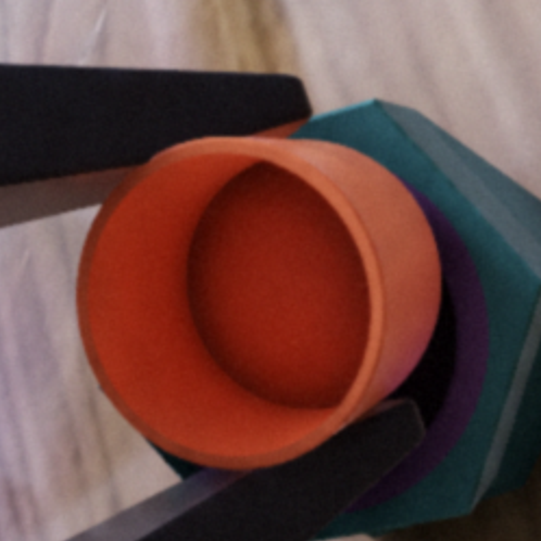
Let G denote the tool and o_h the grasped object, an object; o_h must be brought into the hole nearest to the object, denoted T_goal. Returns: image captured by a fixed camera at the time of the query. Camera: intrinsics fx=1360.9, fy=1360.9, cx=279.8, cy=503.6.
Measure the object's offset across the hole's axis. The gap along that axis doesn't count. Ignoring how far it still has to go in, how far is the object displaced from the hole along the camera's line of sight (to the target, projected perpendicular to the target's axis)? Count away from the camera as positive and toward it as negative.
-2 mm
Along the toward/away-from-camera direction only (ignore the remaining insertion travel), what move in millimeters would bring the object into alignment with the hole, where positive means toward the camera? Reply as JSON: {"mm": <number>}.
{"mm": -2}
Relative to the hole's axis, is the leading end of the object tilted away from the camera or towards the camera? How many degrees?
towards, 2°
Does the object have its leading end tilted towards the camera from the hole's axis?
yes
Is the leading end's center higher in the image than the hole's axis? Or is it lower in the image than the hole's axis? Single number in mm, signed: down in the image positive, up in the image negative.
-6
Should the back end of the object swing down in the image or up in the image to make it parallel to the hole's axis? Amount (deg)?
up, 1°
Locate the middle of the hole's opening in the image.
(307,338)
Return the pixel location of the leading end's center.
(309,282)
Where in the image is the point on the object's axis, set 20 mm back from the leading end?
(243,302)
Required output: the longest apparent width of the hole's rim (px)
304 px
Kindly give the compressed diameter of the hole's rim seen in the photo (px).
288 px
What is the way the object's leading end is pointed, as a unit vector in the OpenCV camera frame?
[0.31, -0.24, 0.92]
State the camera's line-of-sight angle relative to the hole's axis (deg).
17°
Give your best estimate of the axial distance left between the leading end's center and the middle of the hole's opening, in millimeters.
2 mm
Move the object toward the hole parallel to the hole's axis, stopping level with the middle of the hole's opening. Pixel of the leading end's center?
(313,281)
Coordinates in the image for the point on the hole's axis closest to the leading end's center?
(303,340)
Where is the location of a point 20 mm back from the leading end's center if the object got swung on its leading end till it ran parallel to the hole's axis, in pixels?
(249,296)
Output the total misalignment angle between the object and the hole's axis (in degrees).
2°
